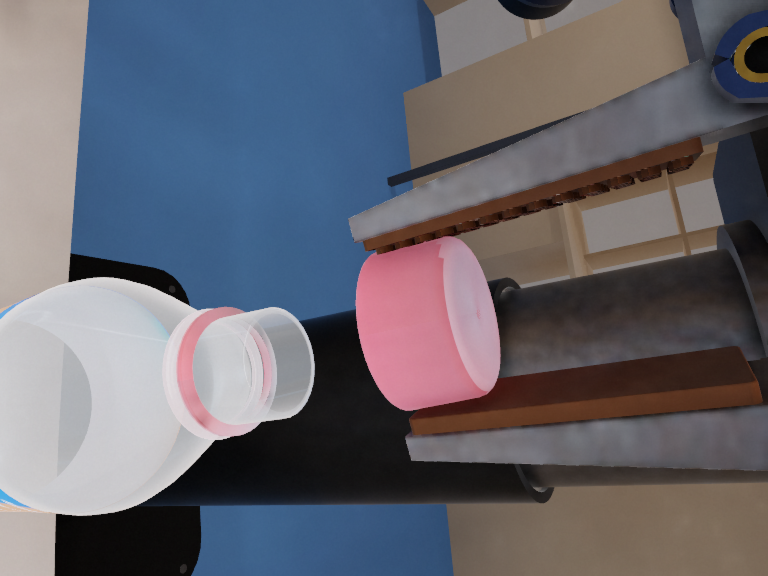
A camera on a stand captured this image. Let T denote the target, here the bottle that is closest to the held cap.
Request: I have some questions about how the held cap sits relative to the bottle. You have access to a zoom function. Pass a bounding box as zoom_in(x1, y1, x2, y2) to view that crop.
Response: zoom_in(120, 160, 500, 540)
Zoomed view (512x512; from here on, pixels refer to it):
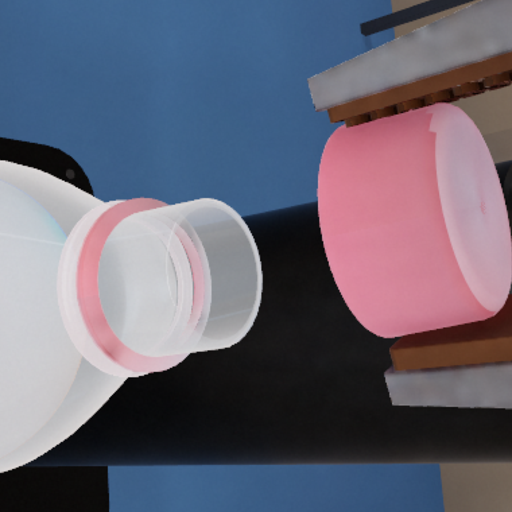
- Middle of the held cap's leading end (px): (371, 228)
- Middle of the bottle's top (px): (216, 272)
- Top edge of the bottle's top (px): (204, 197)
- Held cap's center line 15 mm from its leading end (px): (467, 208)
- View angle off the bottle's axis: 50 deg
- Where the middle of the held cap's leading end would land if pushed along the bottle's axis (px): (200, 260)
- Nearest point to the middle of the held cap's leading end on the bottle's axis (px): (385, 243)

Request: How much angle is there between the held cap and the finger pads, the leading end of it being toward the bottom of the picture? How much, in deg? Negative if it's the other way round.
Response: 0

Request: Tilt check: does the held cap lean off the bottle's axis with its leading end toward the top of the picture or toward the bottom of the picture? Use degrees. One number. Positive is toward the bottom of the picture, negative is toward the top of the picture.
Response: 1

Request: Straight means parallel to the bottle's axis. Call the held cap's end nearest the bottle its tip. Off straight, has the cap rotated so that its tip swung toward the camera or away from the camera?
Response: Toward the camera

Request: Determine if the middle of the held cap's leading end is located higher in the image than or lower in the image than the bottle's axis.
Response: Higher

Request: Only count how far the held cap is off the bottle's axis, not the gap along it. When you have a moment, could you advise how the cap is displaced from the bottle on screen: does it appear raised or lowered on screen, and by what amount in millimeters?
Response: Raised, 2.5 mm

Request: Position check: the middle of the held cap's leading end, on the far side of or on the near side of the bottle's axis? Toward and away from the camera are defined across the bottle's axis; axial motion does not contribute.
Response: Near side
